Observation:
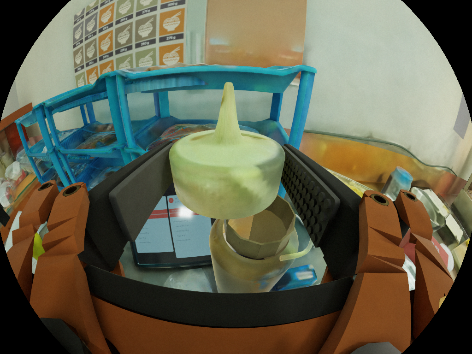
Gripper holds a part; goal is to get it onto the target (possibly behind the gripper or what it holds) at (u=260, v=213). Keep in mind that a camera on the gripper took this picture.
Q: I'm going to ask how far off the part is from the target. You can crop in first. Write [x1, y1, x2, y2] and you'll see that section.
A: [120, 0, 410, 290]
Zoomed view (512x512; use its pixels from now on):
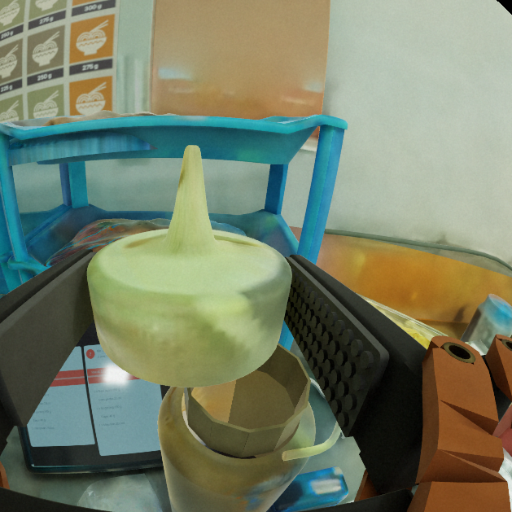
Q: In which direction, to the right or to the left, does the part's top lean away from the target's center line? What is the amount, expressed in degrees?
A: left, 1 degree
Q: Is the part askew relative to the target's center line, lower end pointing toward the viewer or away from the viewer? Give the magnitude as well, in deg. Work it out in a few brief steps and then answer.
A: If it were straight, the part would be seen about 51° from end-on
It's seen about 56° from end-on
Its top leans 56 - 51 = 5° away from the viewer, so its lower end points toward the viewer
Answer: toward, 5 degrees
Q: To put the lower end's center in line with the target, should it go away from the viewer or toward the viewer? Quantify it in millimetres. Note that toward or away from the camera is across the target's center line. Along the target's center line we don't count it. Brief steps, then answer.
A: Lower end at [188, 322], target at [249, 376]
Gap along the axis ≈ 32.9 mm
Pushed straight on, it lands at [187, 381]
Its miss has a component of 12.8 px toward the viewer
Scale that way ≈ 1.73 px/mm
Offset = 12.8 / 1.73 = 7.4 mm
Answer: away, 7.4 mm
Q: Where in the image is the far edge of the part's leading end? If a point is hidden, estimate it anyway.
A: [201, 282]
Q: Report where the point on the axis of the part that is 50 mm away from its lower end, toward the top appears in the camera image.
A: [191, 176]
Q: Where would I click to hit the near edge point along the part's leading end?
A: [168, 387]
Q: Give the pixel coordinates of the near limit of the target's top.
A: [246, 432]
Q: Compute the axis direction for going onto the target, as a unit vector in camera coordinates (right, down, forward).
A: [-0.05, 0.80, 0.60]
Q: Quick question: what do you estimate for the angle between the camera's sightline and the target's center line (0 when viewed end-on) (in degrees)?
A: 42 degrees
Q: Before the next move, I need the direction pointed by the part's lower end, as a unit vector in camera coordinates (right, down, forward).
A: [-0.04, 0.85, 0.53]
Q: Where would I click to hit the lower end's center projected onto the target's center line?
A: [261, 318]
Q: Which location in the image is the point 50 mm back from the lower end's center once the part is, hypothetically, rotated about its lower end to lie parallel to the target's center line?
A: [192, 179]
